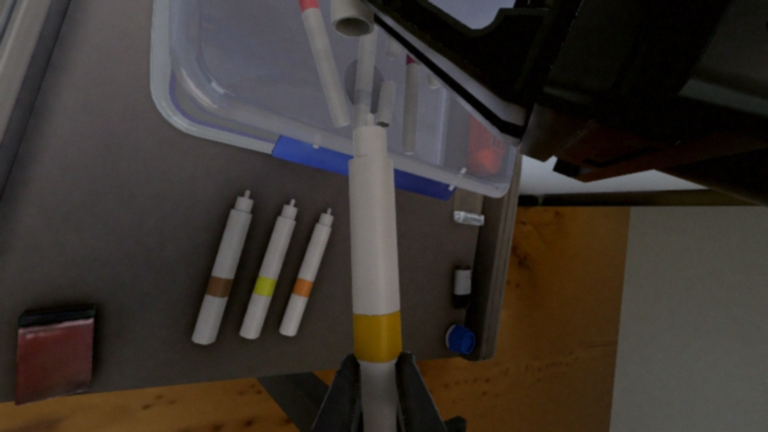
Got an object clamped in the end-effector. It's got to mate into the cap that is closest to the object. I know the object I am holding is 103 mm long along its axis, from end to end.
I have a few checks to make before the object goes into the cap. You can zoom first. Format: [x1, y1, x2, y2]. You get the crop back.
[230, 0, 580, 350]
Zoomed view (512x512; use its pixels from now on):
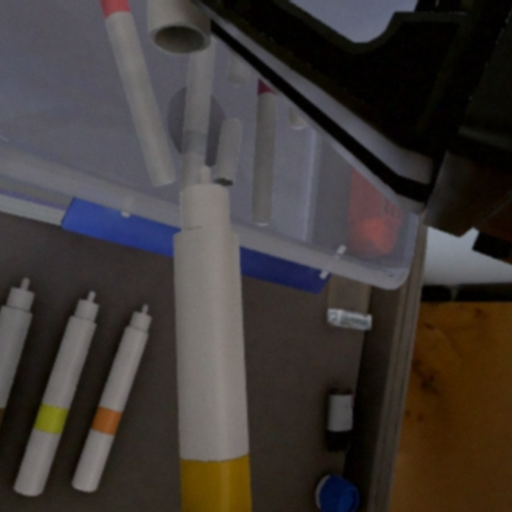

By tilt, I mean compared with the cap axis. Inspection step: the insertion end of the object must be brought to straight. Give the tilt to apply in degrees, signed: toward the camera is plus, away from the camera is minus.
10°

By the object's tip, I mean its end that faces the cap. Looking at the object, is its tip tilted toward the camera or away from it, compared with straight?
away

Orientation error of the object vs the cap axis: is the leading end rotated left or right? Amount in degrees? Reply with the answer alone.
1° left

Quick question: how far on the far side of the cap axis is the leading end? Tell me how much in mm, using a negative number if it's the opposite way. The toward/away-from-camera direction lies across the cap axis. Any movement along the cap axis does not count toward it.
-4.7

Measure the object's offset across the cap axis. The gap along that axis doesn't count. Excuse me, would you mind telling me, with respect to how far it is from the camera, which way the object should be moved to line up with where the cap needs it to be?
Farther from the camera

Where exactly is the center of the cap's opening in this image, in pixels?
(179, 40)

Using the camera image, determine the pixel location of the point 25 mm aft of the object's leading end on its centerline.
(207, 280)

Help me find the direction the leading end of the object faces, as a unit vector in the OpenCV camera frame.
[-0.04, -0.99, 0.12]

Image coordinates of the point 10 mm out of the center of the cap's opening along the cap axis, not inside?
(180, 86)

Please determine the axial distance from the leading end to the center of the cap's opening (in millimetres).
28.3

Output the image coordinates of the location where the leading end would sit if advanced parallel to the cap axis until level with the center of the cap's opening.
(202, 29)
